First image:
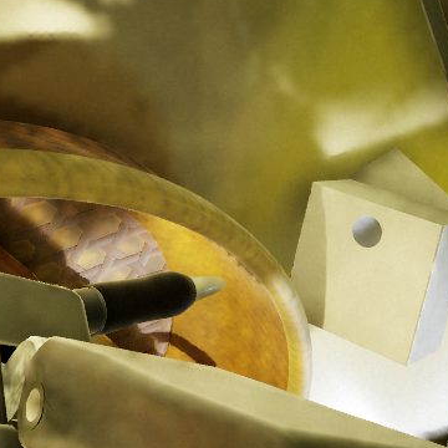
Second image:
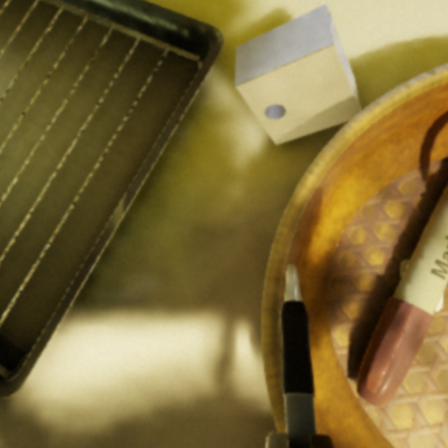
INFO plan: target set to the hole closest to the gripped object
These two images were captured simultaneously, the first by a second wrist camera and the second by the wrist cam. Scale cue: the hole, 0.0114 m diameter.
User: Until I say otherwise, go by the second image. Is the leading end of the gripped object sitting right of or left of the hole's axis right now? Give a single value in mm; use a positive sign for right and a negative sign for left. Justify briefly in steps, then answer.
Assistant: Leading end at (291, 265), hole at (275, 111)
Gap along the axis ≈ 93.0 mm
Pushed straight in, it lands at (281, 104)
Its miss has a component of 6.3 px right
Scale that way ≈ 1.88 px/mm
Offset = 6.3 / 1.88 = 3.4 mm
Answer: 3.4
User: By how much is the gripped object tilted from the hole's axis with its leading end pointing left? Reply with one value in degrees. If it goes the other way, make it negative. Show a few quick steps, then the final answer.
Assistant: Leading end at (291, 265)
50 mm back along its center line: (299, 401)
If it were straight, that would be at (299, 401)
The difference has a component of 0.6 px left
At about 2.99 px/mm, that's 0.6 / 2.99 = 0.2 mm
Its tail end leans asin(0.2 / 50) = 0° that way
Answer: 0
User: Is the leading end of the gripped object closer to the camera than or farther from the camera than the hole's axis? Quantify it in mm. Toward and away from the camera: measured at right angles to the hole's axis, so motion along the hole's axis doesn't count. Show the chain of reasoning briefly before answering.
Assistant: The second image: leading end at (291, 265), hole at (275, 111)
The first image: leading end at (221, 283), hole at (367, 231)
Let g be the gap along the axis, d the offset away from the second image's camera, and s the offset to the right in the second image
s ≈ 3.4 mm
In the second image it looks 61.5 mm out along the axis: 0.7 g + 0.71 d - 0.01 s = 61.5
In the first image it looks 6.3 mm across the axis (down is positive): -0.75 d + 0.66 s = 6.3
Solving: g = 93.4 mm, d = -5.4 mm
Answer: 5.4 mm closer
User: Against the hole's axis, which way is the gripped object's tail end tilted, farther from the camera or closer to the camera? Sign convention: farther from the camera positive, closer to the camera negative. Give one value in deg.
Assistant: 1
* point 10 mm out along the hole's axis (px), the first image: (354, 233)
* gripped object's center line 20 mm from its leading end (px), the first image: (172, 293)
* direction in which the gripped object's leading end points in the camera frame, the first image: [0.58, 0.02, 0.81]
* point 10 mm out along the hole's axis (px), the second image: (275, 125)
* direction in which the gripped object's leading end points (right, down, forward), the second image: [0.04, -0.85, 0.53]
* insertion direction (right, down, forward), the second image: [0.04, -0.84, 0.54]
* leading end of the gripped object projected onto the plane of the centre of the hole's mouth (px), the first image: (373, 248)
